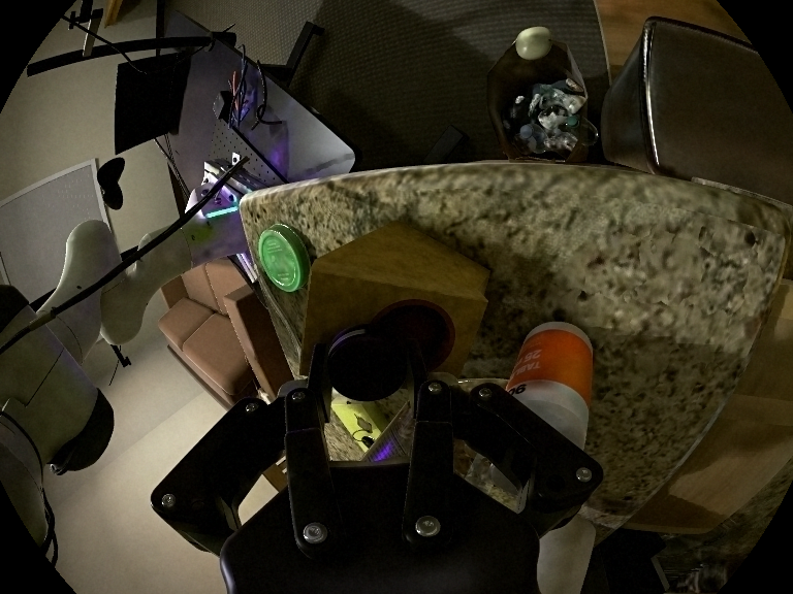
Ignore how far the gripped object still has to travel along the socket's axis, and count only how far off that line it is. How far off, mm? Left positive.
24 mm

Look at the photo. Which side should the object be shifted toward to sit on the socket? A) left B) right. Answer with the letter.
B

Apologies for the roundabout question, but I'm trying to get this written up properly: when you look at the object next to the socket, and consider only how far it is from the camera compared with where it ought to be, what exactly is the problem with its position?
It's too far from the camera
